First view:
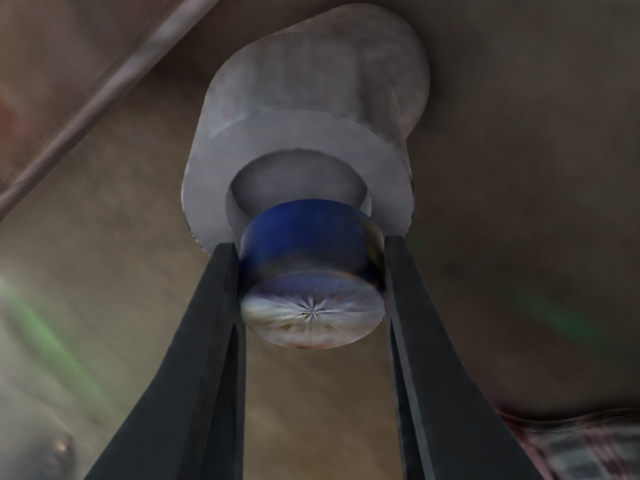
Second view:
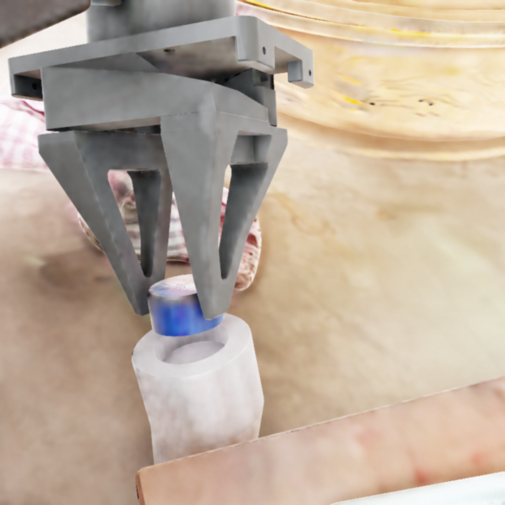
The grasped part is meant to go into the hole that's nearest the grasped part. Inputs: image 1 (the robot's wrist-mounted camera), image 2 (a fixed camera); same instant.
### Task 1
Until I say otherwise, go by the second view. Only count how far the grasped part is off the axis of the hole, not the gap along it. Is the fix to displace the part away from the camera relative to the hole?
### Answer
No

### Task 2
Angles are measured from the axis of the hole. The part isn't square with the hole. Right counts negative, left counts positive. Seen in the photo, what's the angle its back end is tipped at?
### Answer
-4°

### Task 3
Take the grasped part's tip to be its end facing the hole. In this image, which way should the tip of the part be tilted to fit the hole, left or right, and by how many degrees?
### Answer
Right, 4 degrees

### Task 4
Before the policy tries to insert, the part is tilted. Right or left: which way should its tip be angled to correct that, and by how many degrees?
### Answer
Right, 4 degrees

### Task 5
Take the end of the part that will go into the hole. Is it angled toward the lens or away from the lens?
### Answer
Toward the lens

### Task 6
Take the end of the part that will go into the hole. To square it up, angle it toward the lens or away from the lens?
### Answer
Away from the lens

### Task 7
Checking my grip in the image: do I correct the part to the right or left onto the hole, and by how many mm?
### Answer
Left, 1 mm
